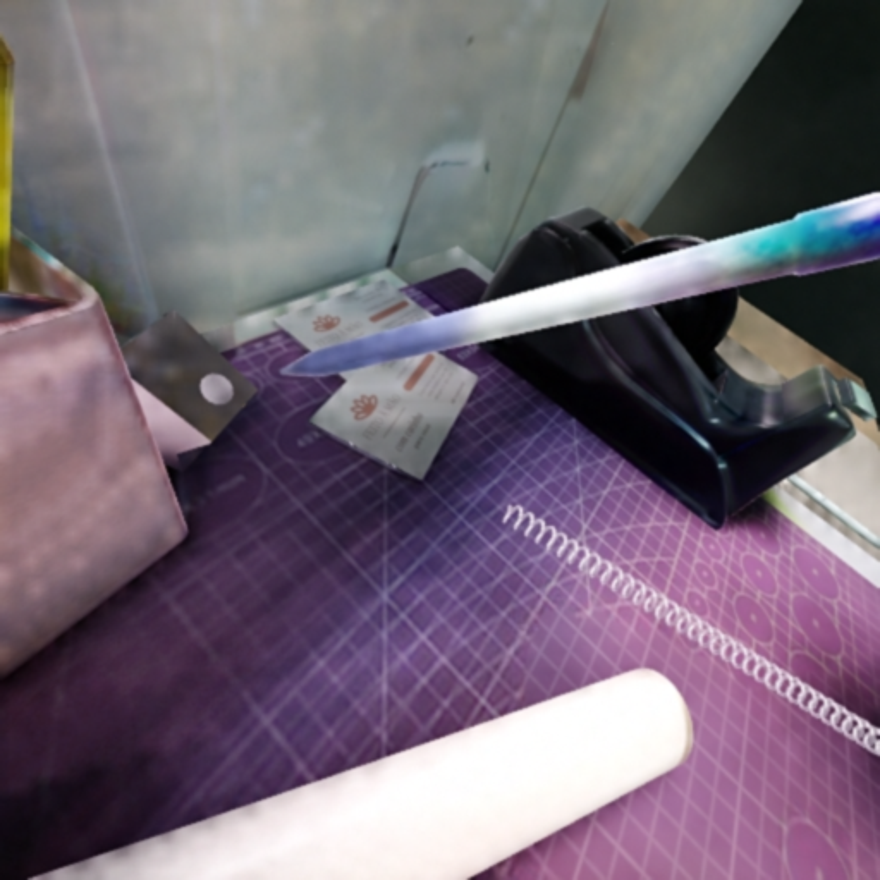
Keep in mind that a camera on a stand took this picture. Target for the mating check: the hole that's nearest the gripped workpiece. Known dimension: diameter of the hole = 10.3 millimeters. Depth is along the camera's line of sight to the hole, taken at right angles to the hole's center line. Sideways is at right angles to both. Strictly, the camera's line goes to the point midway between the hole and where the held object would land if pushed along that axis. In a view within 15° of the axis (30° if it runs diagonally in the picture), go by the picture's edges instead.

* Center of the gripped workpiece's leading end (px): (282, 372)
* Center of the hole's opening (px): (217, 389)
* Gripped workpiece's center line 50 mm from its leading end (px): (432, 335)
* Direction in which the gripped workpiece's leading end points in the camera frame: [-0.86, 0.07, 0.51]
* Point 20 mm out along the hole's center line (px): (249, 374)
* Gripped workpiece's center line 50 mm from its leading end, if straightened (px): (420, 311)
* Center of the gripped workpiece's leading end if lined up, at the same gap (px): (276, 360)
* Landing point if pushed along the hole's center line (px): (222, 398)

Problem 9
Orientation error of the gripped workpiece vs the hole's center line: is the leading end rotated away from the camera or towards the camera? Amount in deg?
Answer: Towards, 1.3°

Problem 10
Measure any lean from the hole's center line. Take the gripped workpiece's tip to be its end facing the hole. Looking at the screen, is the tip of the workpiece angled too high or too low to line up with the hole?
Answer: Too high

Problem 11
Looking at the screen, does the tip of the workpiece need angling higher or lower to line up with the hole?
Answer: Lower
